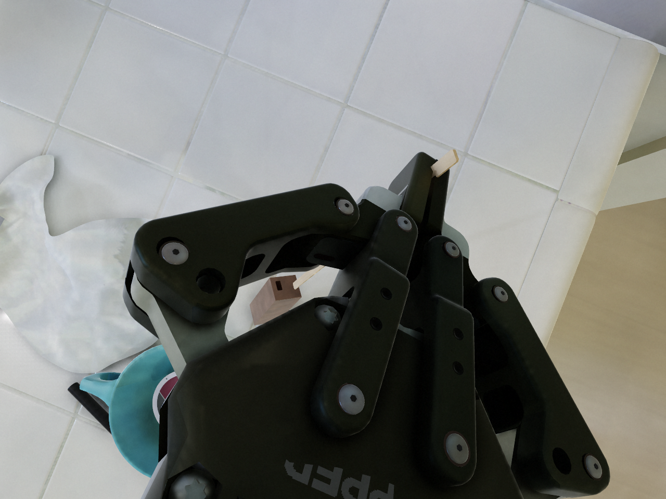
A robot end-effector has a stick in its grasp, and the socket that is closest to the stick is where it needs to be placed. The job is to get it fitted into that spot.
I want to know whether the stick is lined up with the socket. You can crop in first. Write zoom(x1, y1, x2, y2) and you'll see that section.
zoom(240, 230, 340, 330)
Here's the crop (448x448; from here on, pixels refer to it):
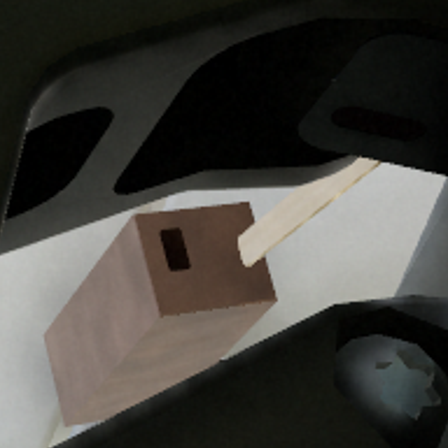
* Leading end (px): [243, 251]
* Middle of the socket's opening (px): [175, 249]
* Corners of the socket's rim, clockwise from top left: [158, 230], [180, 227], [191, 269], [169, 271]
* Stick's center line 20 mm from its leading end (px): [284, 218]
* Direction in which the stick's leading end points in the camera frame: [-0.37, 0.31, 0.88]
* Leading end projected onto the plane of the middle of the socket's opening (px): [202, 298]
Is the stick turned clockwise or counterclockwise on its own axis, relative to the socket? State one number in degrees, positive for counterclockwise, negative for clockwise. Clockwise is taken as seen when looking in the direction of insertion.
2
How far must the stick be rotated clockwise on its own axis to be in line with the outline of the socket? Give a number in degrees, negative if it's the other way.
2
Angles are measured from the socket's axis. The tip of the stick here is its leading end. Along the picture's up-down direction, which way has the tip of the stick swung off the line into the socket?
Upward
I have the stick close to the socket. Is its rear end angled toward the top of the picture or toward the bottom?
Bottom
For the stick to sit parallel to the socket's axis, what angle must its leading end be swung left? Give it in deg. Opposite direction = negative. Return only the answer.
3
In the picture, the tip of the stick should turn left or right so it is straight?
left
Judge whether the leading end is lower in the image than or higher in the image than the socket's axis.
Lower
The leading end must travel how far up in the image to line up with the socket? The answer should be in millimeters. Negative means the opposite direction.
7.6
